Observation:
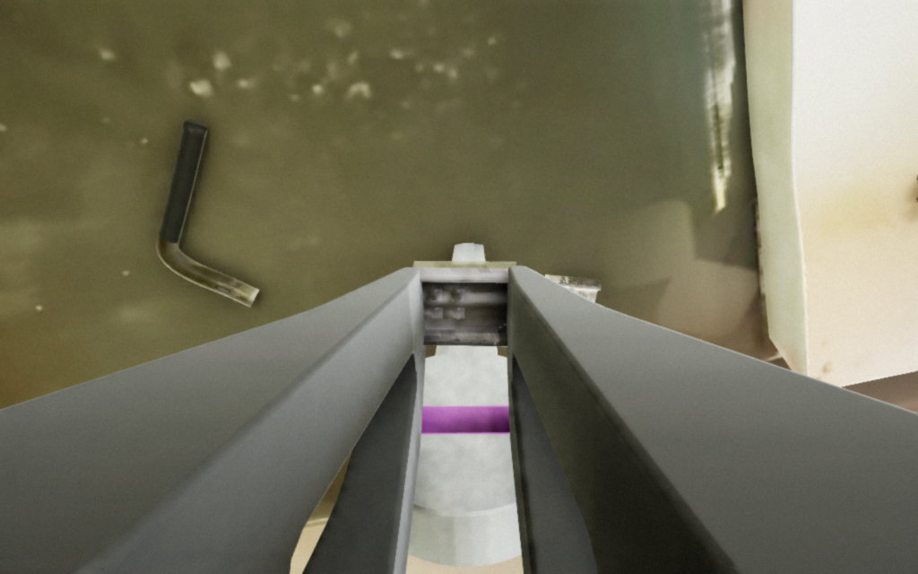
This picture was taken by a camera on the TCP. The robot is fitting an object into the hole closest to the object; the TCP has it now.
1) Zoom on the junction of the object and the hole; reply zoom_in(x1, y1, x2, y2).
zoom_in(340, 230, 630, 520)
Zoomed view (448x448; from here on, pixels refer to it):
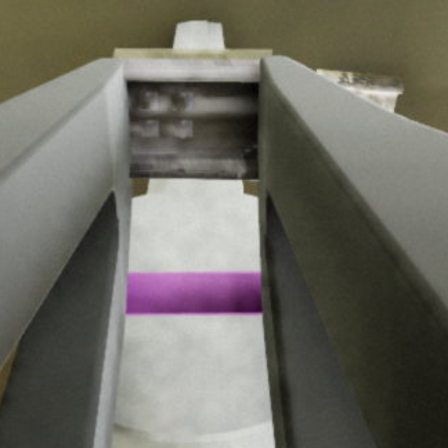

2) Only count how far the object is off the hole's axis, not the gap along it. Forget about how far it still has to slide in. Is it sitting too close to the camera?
Yes

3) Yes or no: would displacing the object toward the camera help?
No

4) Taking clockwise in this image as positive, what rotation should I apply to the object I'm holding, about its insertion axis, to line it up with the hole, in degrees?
-3°

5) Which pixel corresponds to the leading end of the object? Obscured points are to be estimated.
(195, 172)

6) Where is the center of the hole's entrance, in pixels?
(192, 293)

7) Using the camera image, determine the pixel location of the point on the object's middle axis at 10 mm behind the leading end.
(192, 87)

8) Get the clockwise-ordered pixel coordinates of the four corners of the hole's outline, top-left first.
(117, 274), (268, 273), (271, 312), (112, 313)

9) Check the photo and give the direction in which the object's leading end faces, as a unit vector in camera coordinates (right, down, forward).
[0.03, 0.86, 0.51]

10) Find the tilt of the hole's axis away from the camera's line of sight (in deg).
47

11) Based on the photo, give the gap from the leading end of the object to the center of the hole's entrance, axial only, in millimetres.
19

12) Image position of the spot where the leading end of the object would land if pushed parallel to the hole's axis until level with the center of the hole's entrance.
(199, 307)

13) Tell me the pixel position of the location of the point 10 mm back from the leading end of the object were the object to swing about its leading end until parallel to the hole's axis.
(192, 88)

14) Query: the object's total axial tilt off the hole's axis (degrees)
1
